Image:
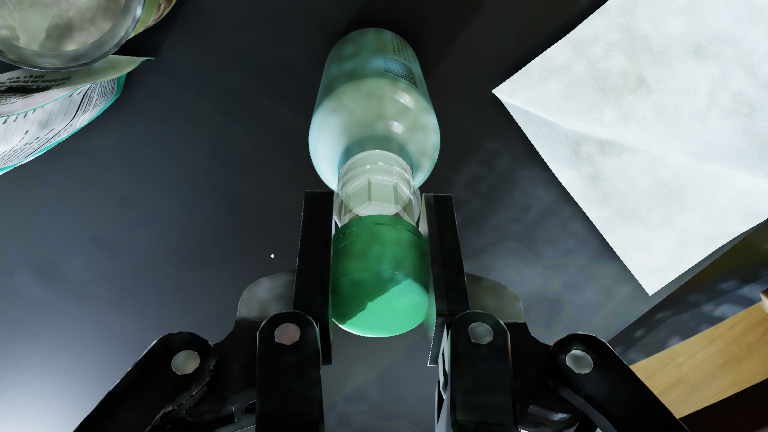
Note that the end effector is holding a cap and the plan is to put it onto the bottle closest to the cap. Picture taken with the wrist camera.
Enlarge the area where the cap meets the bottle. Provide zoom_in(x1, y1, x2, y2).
zoom_in(280, 180, 440, 340)
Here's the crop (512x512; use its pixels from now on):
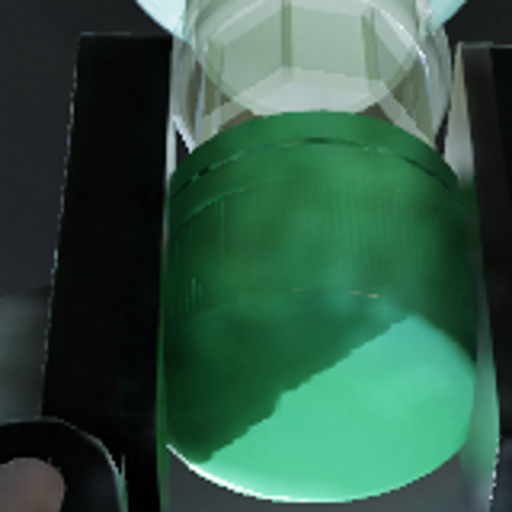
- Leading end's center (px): (311, 224)
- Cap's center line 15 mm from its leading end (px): (317, 370)
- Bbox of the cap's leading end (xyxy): [154, 108, 468, 327]
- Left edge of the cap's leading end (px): (154, 229)
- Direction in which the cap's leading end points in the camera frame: [-0.03, -0.68, 0.73]
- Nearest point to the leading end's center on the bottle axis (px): (313, 217)
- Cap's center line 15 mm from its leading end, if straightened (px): (315, 332)
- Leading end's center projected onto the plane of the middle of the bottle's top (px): (310, 183)
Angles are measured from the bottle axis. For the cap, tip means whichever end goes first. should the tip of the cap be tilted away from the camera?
yes
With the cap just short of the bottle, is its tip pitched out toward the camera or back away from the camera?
Out toward the camera
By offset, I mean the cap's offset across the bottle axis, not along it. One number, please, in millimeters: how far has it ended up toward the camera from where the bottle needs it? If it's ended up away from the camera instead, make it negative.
-0.6 mm
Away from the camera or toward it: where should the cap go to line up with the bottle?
Toward it
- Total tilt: 14 deg
